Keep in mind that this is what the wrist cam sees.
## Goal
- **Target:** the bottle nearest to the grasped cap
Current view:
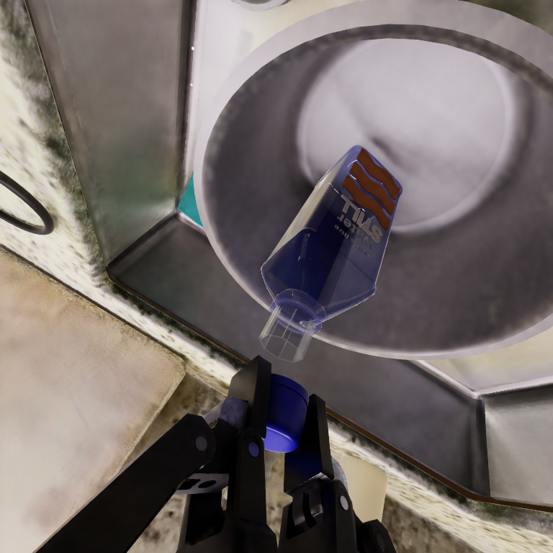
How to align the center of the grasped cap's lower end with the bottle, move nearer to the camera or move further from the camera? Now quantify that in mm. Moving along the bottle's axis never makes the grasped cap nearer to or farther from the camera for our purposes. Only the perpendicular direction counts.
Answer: 3.2 mm nearer

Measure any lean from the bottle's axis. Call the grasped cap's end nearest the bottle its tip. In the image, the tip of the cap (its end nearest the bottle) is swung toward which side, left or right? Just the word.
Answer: left

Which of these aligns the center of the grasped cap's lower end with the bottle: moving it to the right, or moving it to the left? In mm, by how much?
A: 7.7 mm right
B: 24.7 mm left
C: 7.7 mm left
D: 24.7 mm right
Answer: C

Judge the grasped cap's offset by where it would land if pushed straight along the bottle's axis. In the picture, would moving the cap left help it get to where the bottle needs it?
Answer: Yes

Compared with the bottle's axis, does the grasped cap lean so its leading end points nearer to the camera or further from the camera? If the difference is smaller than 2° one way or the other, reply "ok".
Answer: Further

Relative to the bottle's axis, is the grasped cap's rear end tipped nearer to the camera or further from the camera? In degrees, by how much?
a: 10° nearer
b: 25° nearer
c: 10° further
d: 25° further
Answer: a
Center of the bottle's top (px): (280, 348)
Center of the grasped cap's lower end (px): (277, 391)
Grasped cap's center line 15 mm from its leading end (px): (269, 422)
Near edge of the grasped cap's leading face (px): (284, 376)
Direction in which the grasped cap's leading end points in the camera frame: [0.25, -0.62, 0.74]
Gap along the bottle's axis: 19.7 mm
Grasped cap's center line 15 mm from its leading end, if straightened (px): (264, 421)
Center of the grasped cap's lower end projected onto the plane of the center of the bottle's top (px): (292, 357)
